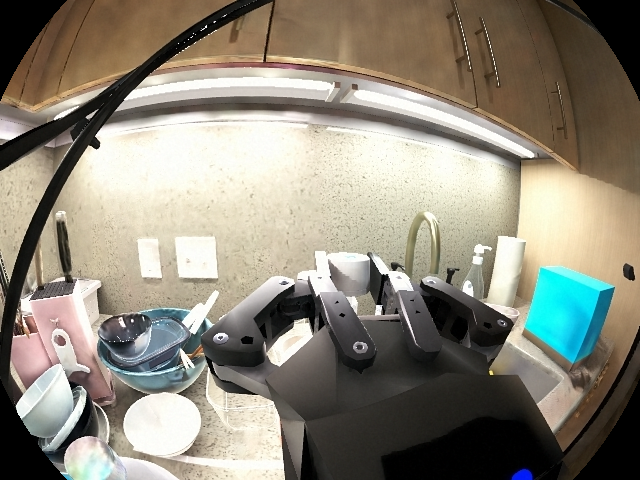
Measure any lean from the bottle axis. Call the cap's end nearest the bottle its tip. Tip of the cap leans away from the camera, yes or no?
No

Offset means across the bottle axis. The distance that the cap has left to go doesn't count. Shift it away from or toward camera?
Toward

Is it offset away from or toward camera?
Away

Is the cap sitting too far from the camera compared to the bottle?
Yes

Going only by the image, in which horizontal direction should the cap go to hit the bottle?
Leftward

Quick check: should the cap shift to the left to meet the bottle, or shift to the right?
It should shift to the left.
